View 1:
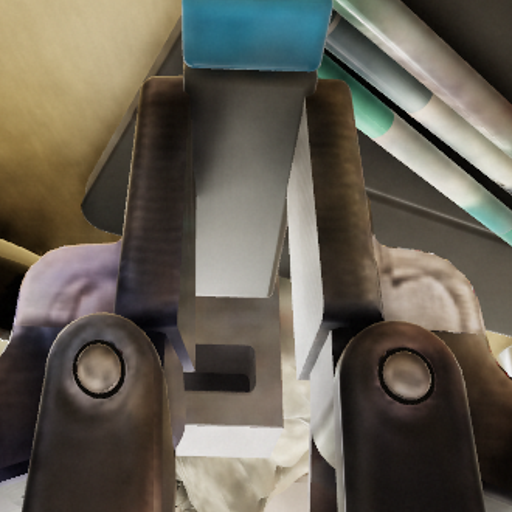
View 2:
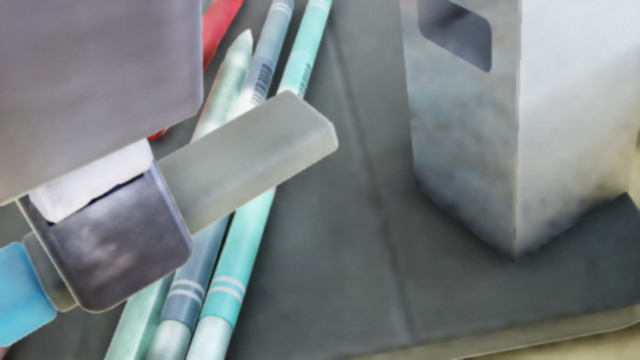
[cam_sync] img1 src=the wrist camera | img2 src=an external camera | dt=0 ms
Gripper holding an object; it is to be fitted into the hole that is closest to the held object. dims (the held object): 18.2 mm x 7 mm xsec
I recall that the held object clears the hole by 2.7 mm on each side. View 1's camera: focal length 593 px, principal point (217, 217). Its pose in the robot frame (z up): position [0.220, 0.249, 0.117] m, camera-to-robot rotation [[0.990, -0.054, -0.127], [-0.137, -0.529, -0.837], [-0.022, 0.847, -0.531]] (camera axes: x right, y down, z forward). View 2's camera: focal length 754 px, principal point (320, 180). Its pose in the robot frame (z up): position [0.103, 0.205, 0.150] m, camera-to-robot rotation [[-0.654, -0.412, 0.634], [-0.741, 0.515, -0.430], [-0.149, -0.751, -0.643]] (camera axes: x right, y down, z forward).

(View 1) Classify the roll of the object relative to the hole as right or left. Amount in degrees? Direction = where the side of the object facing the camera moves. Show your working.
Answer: Across its leading end, its midline runs from (188, 284) to (272, 286)
Matched to the hole, that would run from (188, 283) to (272, 286)
So it's rolled about 0°
Final answer: 0°

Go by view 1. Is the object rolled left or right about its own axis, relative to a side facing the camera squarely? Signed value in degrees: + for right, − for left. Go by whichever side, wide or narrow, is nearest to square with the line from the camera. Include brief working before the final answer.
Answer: Across its leading end, its midline runs from (188, 284) to (272, 286)
Square to the camera, that would run from (188, 281) to (272, 289)
So it's rolled about 4° right
Final answer: 4

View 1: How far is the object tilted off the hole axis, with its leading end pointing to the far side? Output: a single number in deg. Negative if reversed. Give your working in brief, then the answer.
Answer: If it were straight, the object would be seen about 26° from end-on
It's seen about 30° from end-on
Its rear end leans 30 - 26 = 4° to the far side, so its leading end points to the near side
Final answer: -4

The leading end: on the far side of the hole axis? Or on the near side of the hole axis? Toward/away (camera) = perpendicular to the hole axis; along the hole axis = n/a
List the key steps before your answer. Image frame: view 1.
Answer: View 1: leading end at (230, 285), hole at (210, 367)
View 2: leading end at (314, 116), hole at (452, 28)
Let g be the gap along the axis, d the offset away from view 1's camera, and s the offset to the right in view 1
s ≈ 3.8 mm
In view 1 it looks 17.3 mm out along the axis: 0.31 g + 0.95 d - 0.04 s = 17.3
In view 2 it looks 31.9 mm out along the axis: 0.84 g + 0.34 d + 0.43 s = 31.9
Solving: g = 32.9 mm, d = 7.6 mm
Final answer: Far side

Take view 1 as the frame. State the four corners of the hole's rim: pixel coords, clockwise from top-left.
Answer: (166, 342), (255, 345), (255, 392), (162, 389)

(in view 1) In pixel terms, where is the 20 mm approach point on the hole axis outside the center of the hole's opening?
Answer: (210, 339)

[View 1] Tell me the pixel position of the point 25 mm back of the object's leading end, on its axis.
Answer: (236, 216)

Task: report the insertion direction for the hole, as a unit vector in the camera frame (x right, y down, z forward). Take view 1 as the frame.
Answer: [-0.02, 0.53, 0.85]

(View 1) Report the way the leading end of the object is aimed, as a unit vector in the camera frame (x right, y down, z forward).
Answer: [-0.03, 0.60, 0.80]

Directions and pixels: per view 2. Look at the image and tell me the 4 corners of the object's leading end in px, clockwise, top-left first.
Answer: (288, 84), (335, 122), (342, 149), (296, 110)

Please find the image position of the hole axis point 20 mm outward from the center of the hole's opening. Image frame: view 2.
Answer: (374, 66)

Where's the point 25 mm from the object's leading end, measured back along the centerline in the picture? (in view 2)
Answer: (208, 177)

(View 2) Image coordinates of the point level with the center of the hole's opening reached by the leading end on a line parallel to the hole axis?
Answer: (441, 52)

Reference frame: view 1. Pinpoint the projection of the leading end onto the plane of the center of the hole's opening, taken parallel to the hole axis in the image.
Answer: (226, 339)

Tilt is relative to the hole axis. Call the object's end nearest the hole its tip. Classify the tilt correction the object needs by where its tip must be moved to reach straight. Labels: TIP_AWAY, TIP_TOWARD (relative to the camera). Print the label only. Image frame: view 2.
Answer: TIP_AWAY
